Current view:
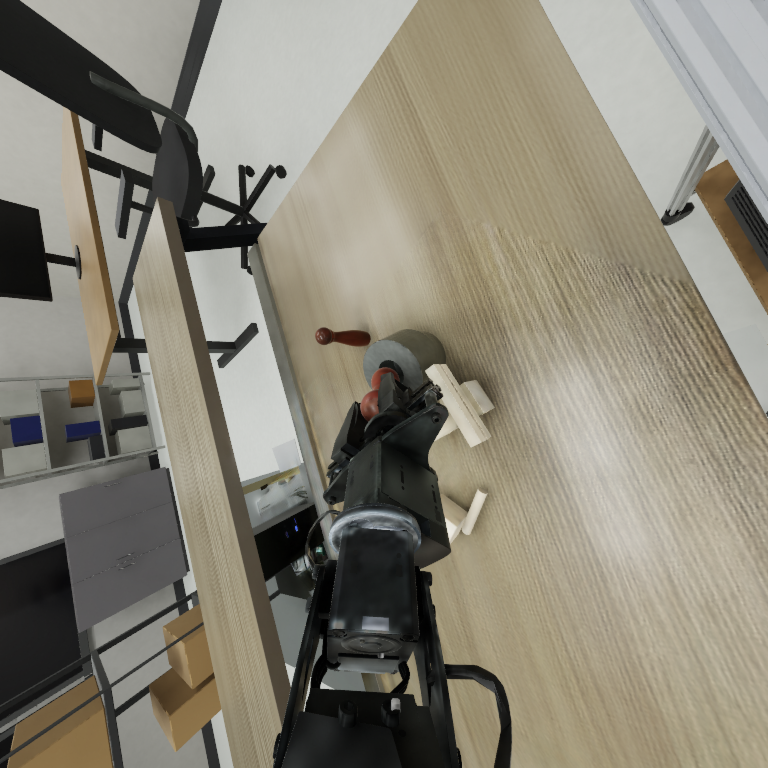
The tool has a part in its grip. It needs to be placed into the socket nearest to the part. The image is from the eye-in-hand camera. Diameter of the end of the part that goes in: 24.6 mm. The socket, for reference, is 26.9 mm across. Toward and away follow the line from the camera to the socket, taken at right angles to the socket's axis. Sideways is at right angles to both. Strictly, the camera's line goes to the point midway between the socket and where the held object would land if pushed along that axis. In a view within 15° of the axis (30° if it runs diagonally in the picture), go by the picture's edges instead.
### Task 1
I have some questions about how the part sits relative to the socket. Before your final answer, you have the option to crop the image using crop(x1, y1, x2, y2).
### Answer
crop(310, 320, 430, 440)
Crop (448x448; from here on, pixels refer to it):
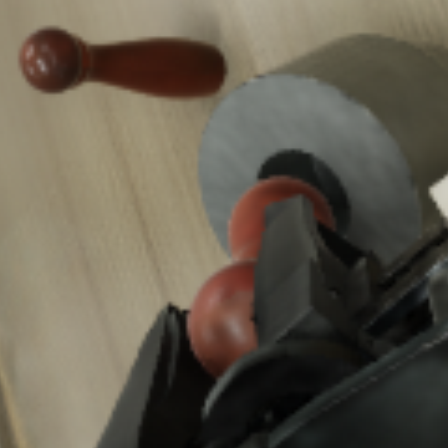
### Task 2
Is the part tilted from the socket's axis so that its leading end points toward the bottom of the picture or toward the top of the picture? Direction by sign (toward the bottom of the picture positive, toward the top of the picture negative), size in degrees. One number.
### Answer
-17
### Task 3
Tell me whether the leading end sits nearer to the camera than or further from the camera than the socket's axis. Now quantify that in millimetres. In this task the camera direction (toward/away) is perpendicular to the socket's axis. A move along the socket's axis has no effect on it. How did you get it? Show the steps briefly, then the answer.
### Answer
Leading end at (284, 218), socket at (301, 202)
Gap along the axis ≈ 6.9 mm
Pushed straight in, it lands at (300, 208)
Its miss has a component of 3.9 px further from the camera
Scale that way ≈ 3.16 px/mm
Offset = 3.9 / 3.16 = 1.2 mm
=> Further, 1.2 mm
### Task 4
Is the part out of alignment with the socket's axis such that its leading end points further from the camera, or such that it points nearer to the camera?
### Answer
Further
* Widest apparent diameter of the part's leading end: 96 px
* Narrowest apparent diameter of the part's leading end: 85 px
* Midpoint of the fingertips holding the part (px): (258, 286)
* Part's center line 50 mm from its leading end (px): (257, 332)
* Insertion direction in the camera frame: [0.55, -0.39, 0.74]
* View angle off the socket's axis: 40°
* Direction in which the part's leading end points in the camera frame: [0.12, -0.46, 0.88]
